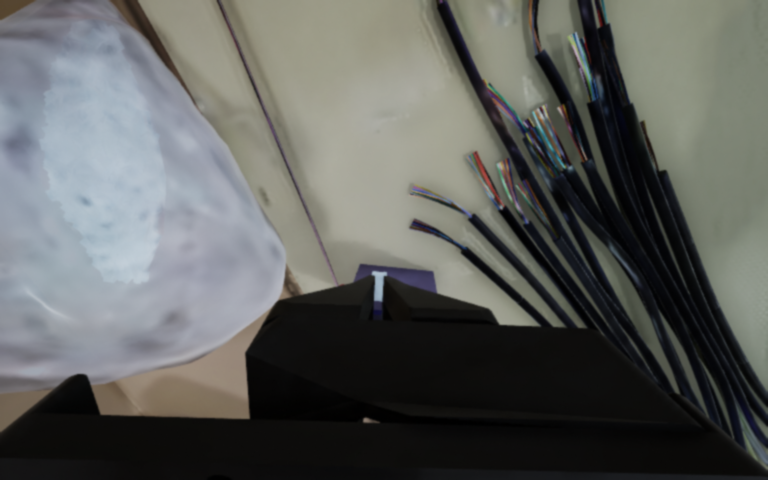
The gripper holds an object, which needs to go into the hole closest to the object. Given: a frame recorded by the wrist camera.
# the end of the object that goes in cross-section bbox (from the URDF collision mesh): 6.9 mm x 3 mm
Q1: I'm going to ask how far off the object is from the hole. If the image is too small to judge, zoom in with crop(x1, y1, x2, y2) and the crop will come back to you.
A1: crop(340, 240, 440, 340)
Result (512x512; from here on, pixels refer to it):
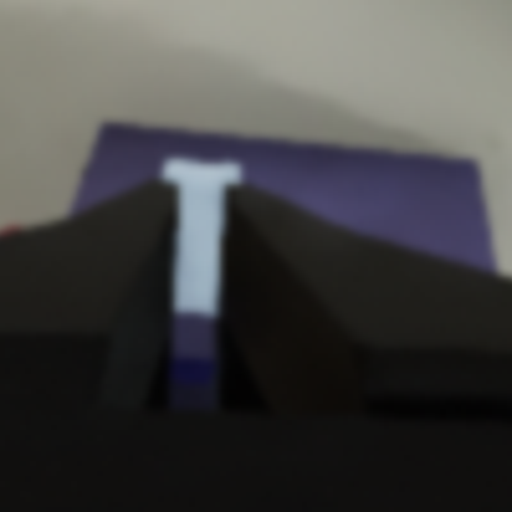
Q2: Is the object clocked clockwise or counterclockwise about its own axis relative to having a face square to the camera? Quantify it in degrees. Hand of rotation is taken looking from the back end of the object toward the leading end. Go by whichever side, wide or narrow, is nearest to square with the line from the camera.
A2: Hard to tell from this view: somewhere between 16 degrees clockwise and 13 degrees counterclockwise. I'd look again from closer, or from another side.
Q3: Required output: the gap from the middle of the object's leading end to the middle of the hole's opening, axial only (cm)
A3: 0.7
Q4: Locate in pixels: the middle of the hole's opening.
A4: [170, 368]
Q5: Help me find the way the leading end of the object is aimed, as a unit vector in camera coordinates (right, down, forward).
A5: [-0.08, 0.95, 0.32]
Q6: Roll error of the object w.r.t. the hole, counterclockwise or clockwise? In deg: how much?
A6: Unclear from this view: somewhere between 21 degrees clockwise and 9 degrees counterclockwise. I'd look again from closer, or from another side.
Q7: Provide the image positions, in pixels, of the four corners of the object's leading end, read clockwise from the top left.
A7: [159, 297], [234, 306], [231, 322], [155, 313]
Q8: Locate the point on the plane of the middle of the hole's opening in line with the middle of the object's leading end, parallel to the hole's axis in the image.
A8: [189, 379]
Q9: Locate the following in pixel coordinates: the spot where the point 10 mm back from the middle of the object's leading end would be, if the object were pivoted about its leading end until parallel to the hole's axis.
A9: [203, 209]
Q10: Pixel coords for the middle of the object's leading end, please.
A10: [195, 310]
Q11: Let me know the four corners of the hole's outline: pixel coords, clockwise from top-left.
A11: [129, 351], [215, 360], [211, 385], [123, 375]
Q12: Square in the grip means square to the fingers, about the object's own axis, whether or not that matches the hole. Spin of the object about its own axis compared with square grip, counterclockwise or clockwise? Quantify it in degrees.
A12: Hard to tell from this view: probably between 28 degrees clockwise and 1 degree counterclockwise. A closer look or another angle would help.
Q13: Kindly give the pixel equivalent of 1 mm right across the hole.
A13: 10.9
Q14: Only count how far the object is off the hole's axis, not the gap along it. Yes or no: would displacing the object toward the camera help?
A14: No
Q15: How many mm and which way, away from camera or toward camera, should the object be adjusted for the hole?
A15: 2 mm away from the camera.
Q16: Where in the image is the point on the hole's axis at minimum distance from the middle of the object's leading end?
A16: [175, 299]
